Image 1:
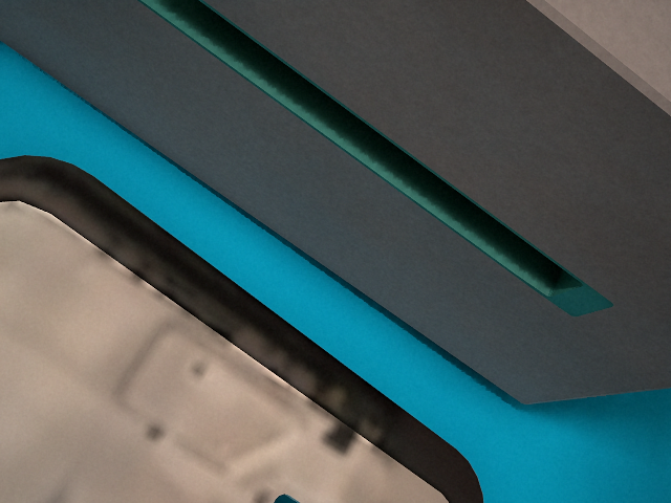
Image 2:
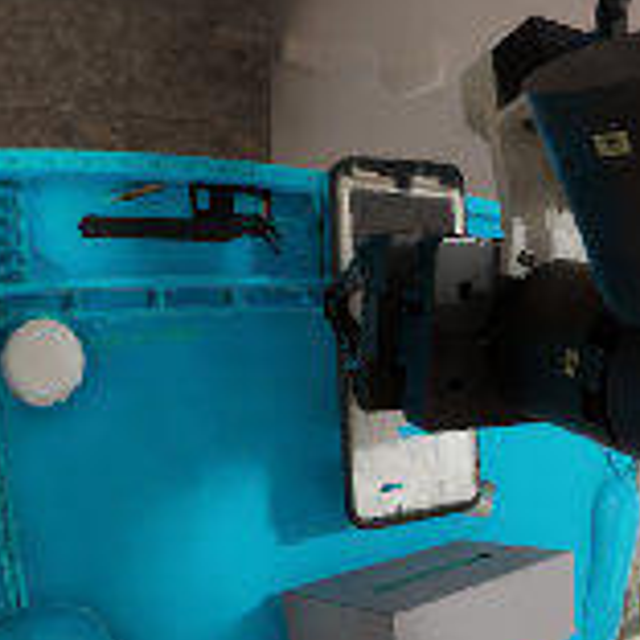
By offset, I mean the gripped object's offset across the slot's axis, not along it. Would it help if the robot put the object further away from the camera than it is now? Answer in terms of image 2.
Yes
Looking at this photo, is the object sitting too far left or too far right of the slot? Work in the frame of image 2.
It's sitting too far left.
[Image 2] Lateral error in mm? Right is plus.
-7.3 mm
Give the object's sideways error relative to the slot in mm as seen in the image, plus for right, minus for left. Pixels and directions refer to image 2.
-7.3 mm
